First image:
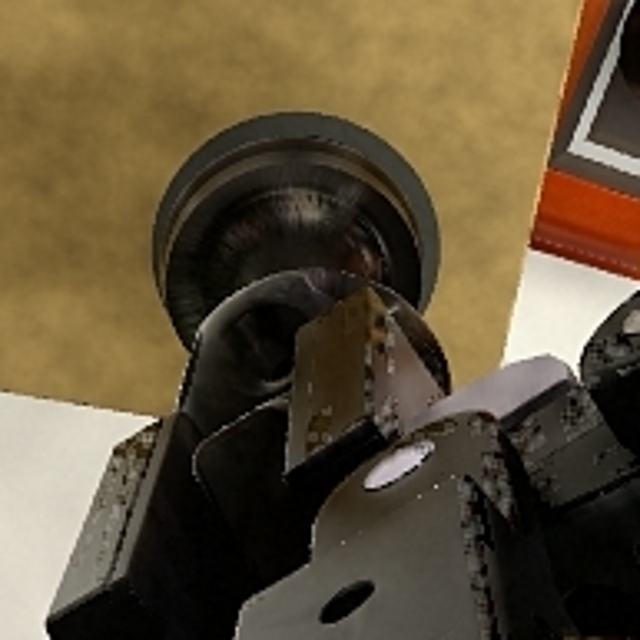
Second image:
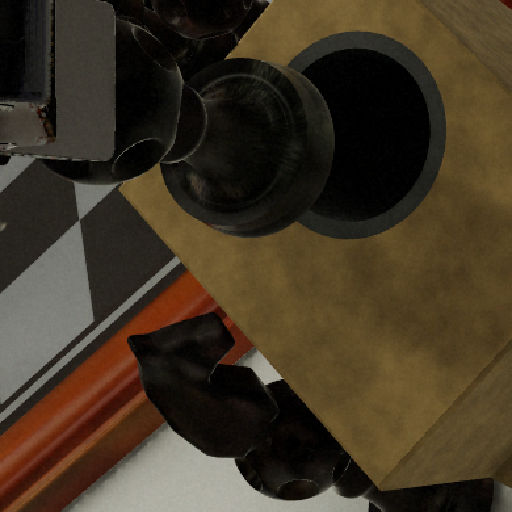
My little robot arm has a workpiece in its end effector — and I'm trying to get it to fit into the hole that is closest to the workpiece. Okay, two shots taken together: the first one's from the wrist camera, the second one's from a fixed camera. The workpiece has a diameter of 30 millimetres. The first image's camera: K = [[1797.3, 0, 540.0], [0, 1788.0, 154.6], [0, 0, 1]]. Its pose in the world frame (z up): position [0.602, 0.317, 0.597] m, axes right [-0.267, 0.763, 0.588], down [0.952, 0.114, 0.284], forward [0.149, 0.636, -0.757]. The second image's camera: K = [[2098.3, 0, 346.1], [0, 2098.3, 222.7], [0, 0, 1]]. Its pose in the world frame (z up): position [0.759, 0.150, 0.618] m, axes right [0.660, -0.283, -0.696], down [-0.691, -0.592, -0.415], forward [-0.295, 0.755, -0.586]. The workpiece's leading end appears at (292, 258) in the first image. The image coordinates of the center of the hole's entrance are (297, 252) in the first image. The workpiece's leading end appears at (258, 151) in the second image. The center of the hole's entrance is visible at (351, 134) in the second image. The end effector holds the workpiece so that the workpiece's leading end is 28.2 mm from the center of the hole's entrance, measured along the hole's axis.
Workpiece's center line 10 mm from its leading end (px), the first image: (295, 287)
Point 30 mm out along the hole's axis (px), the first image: (294, 314)
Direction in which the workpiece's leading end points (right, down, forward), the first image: [-0.16, -0.27, 0.95]
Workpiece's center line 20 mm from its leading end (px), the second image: (197, 128)
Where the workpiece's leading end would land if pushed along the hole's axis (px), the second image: (335, 164)
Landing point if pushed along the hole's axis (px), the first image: (295, 206)
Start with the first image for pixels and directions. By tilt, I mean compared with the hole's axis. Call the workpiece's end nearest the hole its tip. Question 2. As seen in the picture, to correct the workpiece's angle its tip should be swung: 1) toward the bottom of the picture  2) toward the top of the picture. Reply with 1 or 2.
1
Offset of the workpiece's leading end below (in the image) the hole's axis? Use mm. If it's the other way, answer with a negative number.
-6.2
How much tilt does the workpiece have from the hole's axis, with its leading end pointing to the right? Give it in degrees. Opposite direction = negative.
-2
